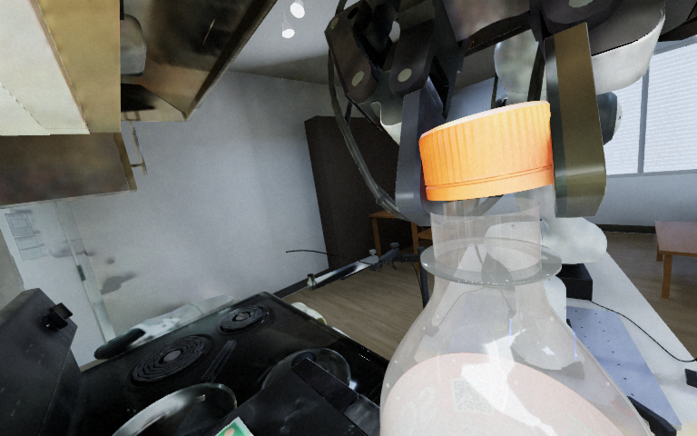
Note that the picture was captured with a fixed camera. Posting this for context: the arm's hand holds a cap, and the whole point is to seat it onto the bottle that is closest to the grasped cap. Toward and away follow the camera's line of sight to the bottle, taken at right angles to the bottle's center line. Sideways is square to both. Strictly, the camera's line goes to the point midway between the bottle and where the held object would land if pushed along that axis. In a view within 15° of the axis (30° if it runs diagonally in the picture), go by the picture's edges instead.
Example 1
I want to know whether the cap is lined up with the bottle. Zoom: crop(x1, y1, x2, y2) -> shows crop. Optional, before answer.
crop(300, 70, 630, 400)
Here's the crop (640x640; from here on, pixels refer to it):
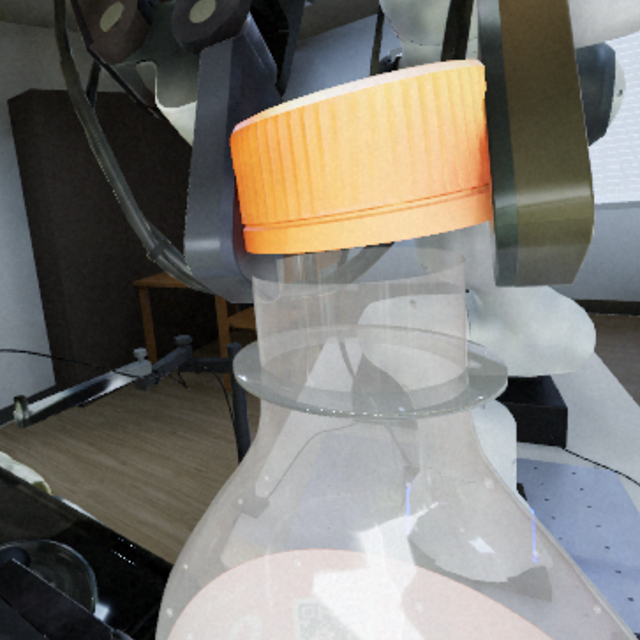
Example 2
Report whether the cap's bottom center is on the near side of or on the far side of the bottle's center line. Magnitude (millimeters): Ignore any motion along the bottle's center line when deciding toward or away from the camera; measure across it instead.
0 mm
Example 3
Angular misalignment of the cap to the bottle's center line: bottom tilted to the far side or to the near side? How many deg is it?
0°
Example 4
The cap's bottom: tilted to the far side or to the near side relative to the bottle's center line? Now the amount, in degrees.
0°
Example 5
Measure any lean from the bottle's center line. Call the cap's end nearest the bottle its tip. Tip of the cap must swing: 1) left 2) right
1
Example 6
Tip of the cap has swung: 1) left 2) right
2
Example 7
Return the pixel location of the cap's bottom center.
(361, 229)
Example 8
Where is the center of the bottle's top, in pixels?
(354, 355)
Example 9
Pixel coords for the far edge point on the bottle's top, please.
(353, 321)
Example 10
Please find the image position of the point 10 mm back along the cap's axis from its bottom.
(351, 153)
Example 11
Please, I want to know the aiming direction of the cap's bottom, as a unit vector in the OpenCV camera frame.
[0.20, 0.97, 0.14]
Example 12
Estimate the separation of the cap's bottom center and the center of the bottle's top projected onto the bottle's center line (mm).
18
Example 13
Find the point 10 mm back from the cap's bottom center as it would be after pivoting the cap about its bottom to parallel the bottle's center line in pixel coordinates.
(357, 152)
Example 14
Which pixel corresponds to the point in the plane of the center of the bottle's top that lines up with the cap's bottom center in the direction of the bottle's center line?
(367, 355)
